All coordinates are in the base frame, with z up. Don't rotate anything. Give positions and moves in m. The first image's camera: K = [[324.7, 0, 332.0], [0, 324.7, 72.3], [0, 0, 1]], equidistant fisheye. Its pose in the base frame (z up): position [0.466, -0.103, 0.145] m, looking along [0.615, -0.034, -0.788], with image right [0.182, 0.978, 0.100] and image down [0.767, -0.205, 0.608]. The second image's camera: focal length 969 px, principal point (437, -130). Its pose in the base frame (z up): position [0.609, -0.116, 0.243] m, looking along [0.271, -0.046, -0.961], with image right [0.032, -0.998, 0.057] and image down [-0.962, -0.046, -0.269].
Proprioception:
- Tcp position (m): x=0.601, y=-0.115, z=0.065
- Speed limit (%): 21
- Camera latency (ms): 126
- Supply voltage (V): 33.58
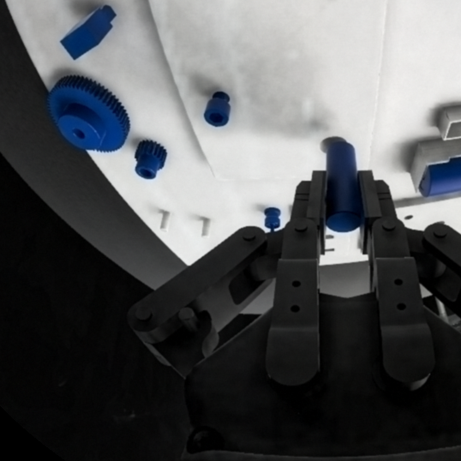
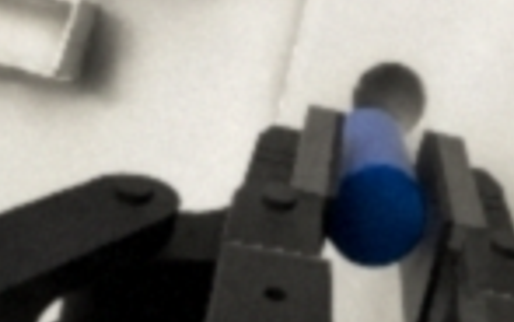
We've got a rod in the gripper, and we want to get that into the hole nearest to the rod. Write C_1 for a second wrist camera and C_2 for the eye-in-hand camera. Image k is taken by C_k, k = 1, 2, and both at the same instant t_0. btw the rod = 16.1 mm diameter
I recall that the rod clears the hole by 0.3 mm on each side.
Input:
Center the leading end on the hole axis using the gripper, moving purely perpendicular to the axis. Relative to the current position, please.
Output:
x=0.010, y=-0.005, z=0.000
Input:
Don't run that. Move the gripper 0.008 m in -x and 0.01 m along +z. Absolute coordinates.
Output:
x=0.593, y=-0.115, z=0.075
